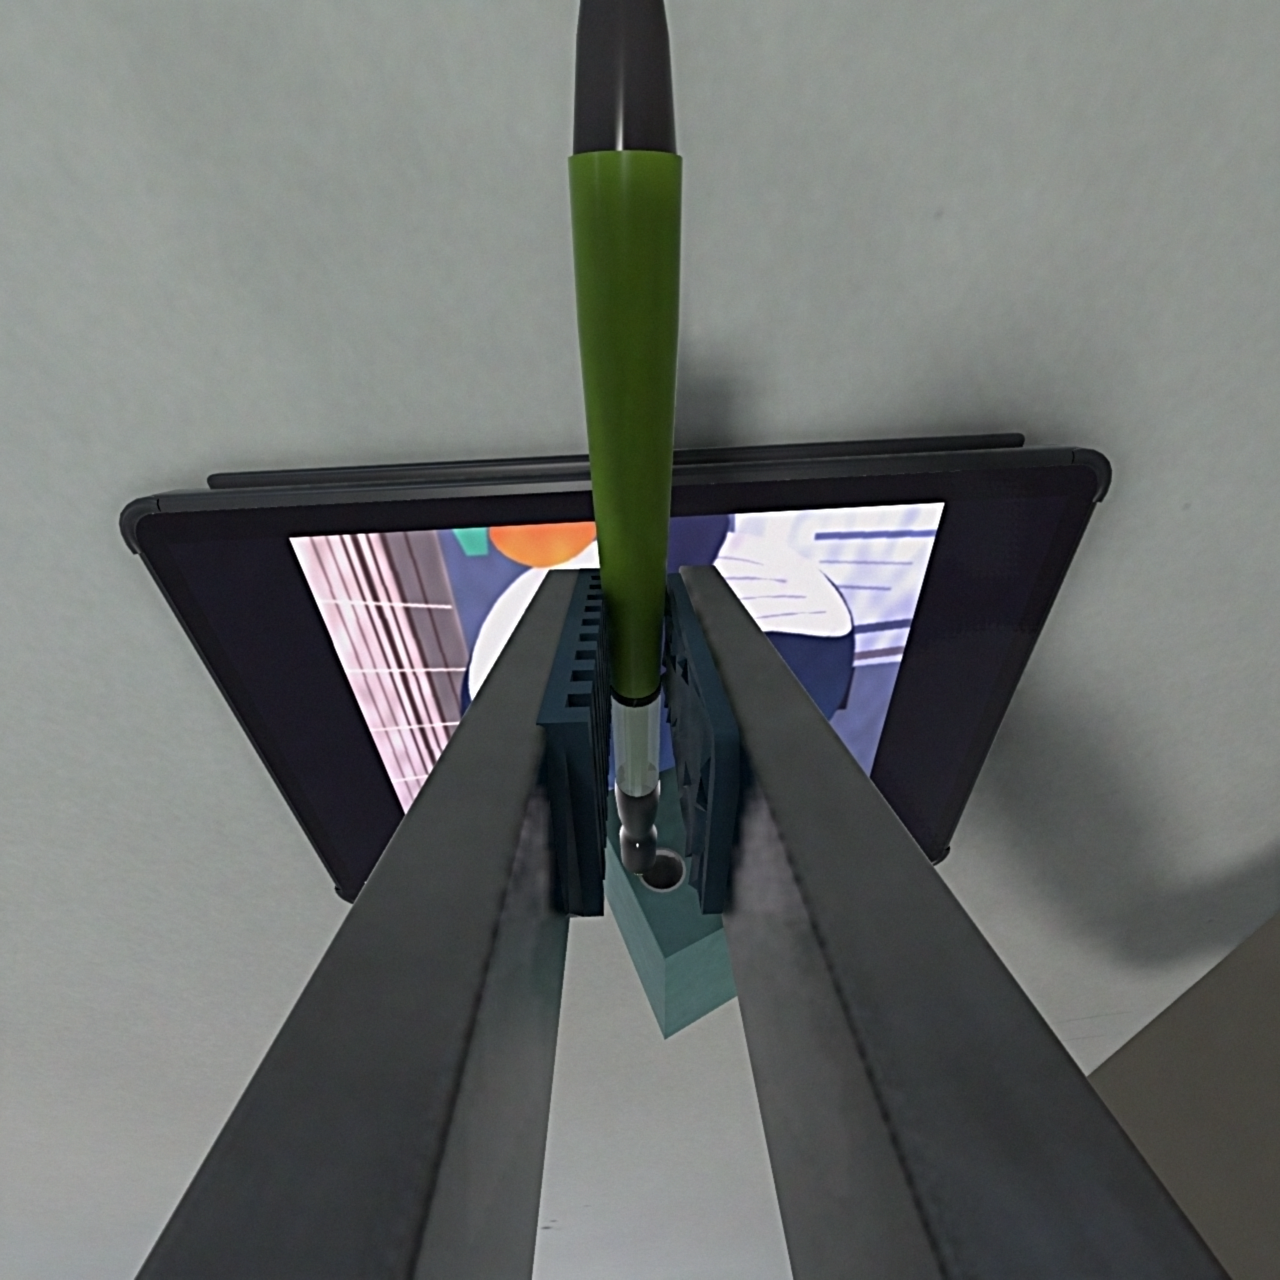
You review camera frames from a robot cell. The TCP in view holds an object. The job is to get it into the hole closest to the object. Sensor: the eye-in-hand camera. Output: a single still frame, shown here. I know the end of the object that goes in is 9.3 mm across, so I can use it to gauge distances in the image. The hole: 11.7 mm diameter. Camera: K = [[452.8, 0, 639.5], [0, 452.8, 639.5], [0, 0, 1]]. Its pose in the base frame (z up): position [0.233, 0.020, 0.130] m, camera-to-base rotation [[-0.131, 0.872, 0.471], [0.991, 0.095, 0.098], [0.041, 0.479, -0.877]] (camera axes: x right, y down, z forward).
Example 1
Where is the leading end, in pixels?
(638, 858)
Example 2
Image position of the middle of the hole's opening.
(661, 868)
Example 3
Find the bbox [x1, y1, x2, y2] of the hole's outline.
[640, 850, 682, 889]
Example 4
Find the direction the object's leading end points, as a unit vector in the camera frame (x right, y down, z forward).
[0.01, 0.75, 0.66]
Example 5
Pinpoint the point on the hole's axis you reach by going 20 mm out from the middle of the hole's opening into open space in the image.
(661, 819)
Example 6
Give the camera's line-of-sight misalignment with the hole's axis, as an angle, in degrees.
34.5°
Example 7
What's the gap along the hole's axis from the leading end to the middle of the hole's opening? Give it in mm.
3.9 mm
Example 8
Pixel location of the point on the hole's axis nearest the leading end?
(661, 859)
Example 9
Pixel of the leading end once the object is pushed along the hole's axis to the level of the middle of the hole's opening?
(639, 867)
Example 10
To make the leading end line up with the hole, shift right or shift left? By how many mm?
Right, 6.2 mm
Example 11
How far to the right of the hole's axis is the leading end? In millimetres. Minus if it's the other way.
-6.2
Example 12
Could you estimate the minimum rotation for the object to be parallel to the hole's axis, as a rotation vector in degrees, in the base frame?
[2, -12, 0]
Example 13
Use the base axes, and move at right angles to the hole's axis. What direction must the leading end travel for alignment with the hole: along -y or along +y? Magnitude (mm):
+y, 6.1 mm
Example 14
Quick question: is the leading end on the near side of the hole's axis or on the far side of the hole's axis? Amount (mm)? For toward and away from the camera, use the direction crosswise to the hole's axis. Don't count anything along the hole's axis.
Far side, 0.4 mm
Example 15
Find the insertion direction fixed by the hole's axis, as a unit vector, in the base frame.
[0.99, 0.15, 0.00]
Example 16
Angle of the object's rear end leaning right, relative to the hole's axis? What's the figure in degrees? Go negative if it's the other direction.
0.9
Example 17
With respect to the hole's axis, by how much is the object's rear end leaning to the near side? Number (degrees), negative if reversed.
12.6
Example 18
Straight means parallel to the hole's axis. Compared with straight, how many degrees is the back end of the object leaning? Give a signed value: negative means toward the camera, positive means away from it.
-12.6°
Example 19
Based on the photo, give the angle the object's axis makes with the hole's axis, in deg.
12.6°
